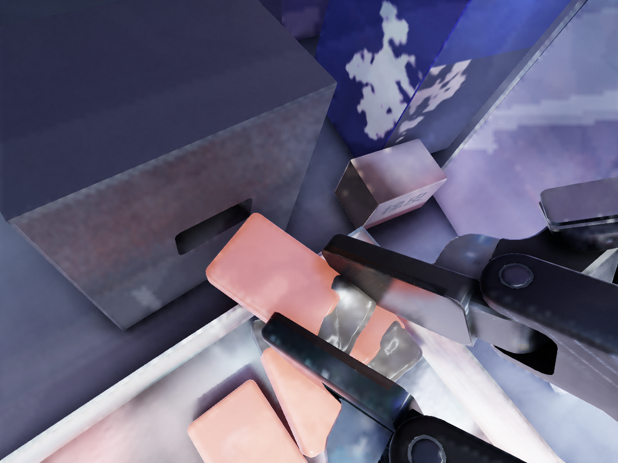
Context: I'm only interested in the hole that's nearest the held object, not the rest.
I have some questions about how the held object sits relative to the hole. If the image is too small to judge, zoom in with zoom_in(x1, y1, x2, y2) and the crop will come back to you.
zoom_in(60, 103, 420, 463)
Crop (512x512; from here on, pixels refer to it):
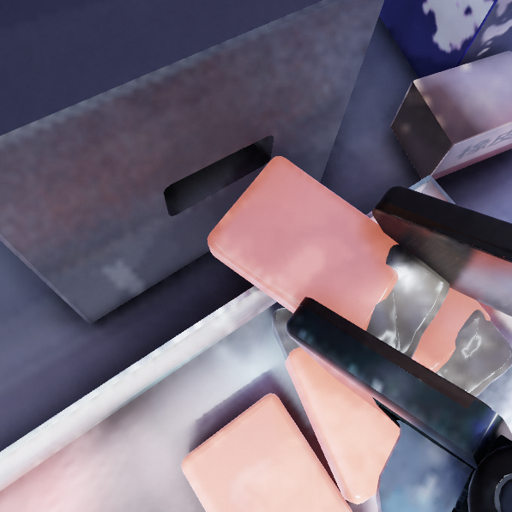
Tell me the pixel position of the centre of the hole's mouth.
[222, 174]
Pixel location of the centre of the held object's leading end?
[241, 200]
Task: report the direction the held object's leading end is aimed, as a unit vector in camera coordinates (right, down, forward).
[-0.81, -0.58, 0.02]
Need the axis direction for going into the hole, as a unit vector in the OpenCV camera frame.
[-0.62, -0.75, 0.24]
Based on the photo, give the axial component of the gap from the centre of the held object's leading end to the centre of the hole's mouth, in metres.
0.0065
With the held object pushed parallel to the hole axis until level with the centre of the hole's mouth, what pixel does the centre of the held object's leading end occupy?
[223, 175]
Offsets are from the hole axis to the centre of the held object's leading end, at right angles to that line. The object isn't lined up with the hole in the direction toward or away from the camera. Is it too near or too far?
Too far
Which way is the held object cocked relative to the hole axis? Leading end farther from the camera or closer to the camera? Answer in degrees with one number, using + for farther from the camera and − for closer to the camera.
-9.3
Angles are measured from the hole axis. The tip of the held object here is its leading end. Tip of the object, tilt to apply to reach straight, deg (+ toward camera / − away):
-9.3°
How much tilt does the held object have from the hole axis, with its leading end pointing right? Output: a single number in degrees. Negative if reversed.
-17.4
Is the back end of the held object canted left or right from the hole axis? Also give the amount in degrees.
17.4 degrees right
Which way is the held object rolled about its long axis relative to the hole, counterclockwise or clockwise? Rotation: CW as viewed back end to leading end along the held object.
Counterclockwise
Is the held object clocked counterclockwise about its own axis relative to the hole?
Yes
